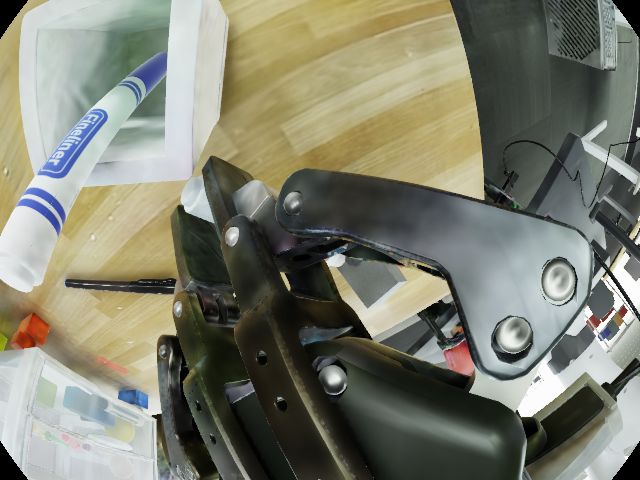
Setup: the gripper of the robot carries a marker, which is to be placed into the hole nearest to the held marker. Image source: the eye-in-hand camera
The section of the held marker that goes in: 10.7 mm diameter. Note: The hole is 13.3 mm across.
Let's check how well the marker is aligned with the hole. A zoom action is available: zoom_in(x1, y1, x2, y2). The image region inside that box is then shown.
zoom_in(310, 210, 410, 310)
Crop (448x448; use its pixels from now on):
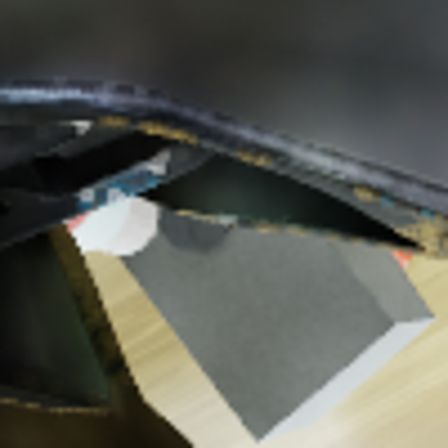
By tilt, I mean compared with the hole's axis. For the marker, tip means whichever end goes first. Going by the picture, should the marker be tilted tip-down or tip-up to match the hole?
tip-up
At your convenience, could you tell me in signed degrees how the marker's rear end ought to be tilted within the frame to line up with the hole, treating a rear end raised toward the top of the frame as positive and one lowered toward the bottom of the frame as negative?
-9°
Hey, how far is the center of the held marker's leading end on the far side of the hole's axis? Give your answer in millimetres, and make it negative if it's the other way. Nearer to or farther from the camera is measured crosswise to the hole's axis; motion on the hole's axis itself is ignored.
0.3
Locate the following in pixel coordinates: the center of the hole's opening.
(195,211)
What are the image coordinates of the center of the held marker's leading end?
(151,229)
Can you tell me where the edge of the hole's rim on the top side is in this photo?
(201,169)
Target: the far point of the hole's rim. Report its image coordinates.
(158,207)
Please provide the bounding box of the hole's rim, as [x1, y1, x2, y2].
[158, 170, 234, 253]
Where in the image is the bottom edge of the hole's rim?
(190,254)
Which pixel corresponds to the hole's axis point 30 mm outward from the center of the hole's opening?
(105,198)
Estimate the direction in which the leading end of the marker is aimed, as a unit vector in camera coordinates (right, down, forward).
[0.57, 0.29, 0.77]
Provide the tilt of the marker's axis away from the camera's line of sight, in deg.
33°
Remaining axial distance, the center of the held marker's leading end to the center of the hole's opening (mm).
14.1 mm
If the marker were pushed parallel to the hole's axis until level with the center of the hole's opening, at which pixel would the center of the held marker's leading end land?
(191,234)
